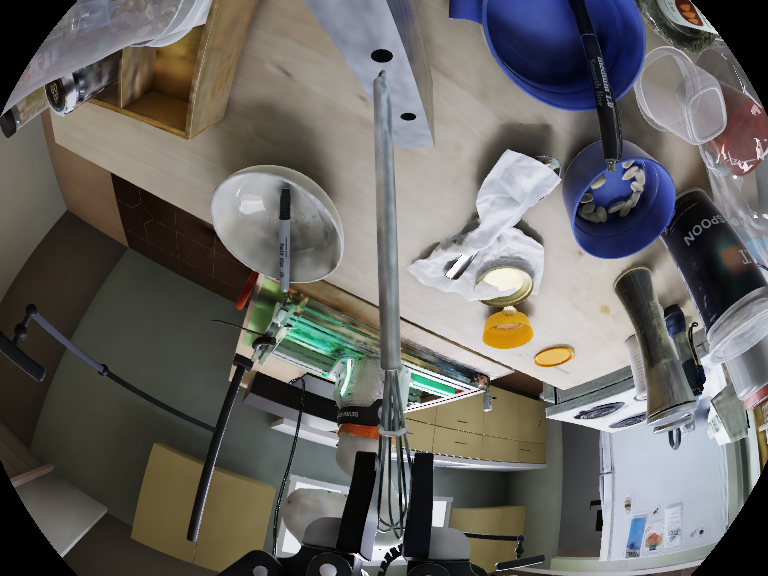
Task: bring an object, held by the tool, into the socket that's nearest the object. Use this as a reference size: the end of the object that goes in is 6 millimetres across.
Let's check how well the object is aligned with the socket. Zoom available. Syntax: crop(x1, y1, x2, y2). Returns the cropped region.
crop(340, 30, 440, 130)
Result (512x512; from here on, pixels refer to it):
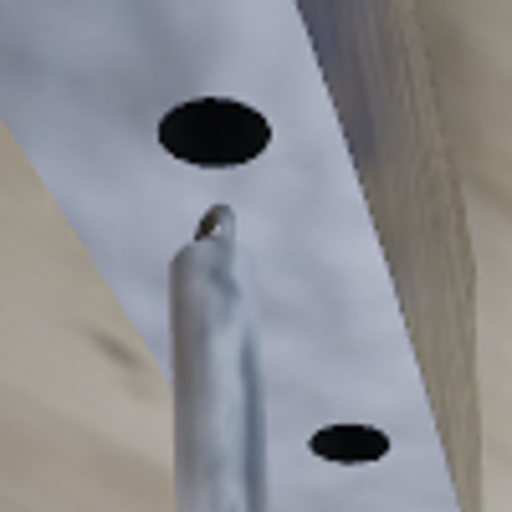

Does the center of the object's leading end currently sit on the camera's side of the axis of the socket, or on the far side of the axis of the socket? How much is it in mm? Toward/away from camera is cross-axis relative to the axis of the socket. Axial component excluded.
0.1 mm to the camera's side

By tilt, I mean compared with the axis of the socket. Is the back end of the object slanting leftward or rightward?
It slants rightward.

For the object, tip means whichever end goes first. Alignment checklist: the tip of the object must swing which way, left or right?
right

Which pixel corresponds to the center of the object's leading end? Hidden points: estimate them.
(211, 211)

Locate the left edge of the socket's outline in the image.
(157, 132)

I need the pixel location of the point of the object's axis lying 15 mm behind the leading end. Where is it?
(217, 372)

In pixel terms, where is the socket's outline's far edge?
(213, 168)

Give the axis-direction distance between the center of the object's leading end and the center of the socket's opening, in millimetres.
8.3

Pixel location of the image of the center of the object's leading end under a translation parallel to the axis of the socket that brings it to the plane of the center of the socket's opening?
(214, 132)

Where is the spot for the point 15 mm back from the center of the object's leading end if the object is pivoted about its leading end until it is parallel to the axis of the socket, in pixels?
(205, 375)

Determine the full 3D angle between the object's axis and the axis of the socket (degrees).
3
